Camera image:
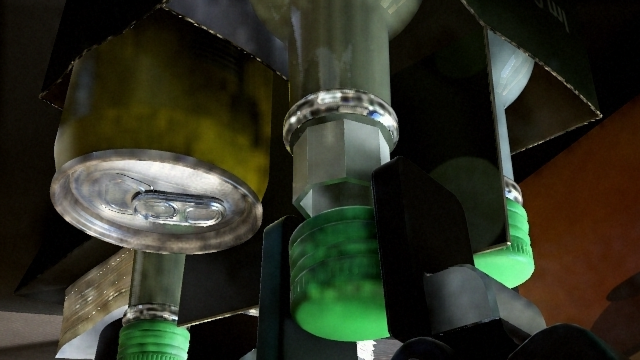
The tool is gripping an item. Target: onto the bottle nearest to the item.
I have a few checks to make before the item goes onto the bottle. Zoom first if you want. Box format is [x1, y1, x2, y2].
[220, 150, 430, 360]
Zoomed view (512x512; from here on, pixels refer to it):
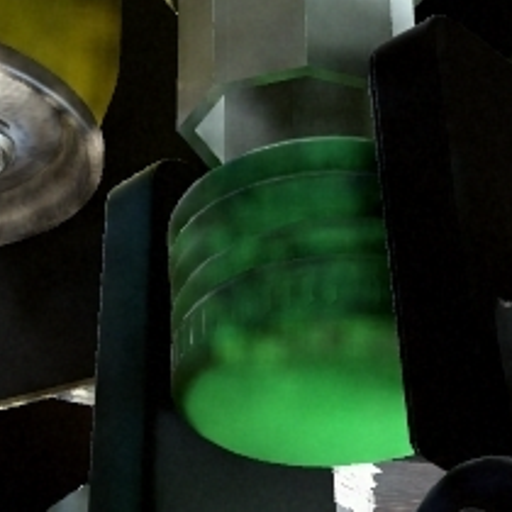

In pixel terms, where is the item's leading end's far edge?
(326, 292)

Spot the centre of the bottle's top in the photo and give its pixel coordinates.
(301, 131)

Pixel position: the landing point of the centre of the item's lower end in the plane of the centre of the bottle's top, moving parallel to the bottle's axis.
(321, 139)

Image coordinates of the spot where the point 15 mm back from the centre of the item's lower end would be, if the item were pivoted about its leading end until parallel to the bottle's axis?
(330, 387)

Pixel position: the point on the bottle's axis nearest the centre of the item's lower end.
(303, 207)

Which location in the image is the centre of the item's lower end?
(323, 214)

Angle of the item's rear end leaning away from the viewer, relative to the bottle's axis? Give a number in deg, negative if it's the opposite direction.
-6

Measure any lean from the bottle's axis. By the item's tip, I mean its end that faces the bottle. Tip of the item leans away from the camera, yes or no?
Yes

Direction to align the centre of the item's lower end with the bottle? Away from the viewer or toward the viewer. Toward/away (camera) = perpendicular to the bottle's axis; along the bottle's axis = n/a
toward

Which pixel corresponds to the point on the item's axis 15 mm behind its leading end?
(334, 378)

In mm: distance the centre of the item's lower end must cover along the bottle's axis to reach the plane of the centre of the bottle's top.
7.2 mm

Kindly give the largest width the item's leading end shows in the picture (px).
308 px

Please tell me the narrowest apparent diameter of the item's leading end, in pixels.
167 px
